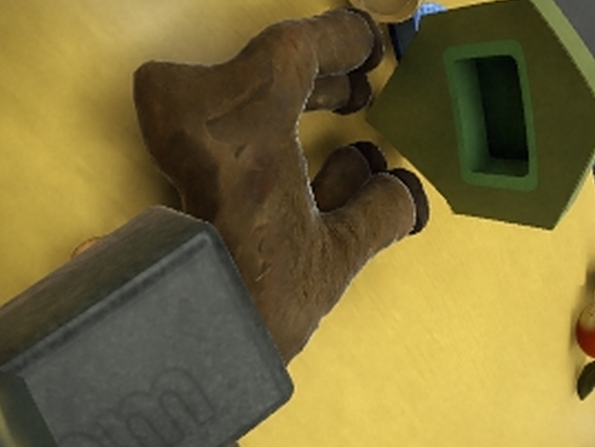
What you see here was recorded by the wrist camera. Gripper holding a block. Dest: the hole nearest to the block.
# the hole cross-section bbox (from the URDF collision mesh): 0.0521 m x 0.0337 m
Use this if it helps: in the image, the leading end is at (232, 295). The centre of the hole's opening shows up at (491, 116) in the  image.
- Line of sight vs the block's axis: 76°
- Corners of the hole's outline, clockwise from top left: (450, 60), (515, 53), (530, 178), (467, 172)

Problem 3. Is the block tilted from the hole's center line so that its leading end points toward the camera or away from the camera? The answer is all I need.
Toward

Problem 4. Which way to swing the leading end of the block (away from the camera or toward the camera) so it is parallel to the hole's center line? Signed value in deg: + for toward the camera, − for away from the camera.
-9
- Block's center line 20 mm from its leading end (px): (161, 347)
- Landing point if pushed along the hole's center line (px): (509, 137)
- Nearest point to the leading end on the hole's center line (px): (207, 254)
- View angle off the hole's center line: 27°

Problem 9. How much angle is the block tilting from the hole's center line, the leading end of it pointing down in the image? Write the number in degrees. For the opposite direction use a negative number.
-10

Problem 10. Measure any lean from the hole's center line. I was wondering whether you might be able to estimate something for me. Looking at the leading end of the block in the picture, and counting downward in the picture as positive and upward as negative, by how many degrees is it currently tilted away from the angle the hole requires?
-10°

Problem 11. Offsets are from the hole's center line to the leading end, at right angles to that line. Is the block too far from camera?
No

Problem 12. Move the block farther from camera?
Yes

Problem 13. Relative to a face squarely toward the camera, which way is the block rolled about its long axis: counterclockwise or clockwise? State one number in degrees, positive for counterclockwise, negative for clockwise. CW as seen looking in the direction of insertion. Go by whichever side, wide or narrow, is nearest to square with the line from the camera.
-32
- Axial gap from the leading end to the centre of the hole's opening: 150.7 mm

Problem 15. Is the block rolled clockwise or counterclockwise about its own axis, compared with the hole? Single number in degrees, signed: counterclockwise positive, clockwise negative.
0
